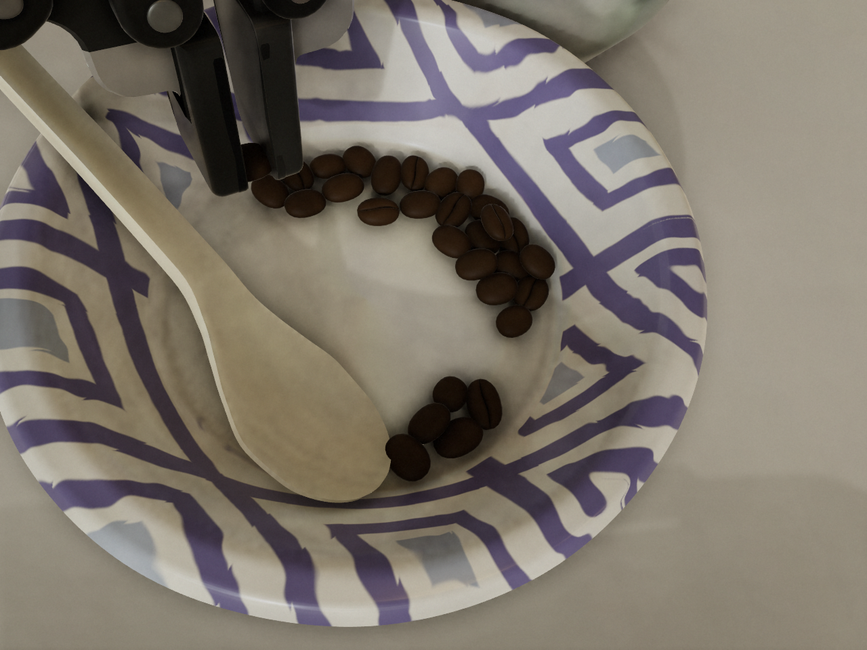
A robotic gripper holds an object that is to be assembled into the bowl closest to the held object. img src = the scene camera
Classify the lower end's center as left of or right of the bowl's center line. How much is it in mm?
22 mm left
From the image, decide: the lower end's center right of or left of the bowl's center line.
left
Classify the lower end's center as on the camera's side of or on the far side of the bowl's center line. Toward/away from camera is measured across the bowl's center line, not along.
far side
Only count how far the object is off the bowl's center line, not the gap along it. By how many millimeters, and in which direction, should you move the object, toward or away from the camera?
18 mm toward the camera
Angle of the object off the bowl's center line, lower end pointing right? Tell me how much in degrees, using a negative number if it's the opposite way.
0
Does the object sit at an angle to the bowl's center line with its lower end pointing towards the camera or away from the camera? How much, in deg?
1 deg away
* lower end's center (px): (250, 169)
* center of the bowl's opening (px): (366, 226)
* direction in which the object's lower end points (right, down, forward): [-0.10, 0.39, 0.92]
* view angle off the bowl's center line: 33 deg
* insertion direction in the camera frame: [-0.09, 0.40, 0.91]
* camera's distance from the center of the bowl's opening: 12.8 cm
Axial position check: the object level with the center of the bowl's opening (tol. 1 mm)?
yes
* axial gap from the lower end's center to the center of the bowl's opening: 0 mm
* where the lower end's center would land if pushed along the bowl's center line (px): (251, 170)
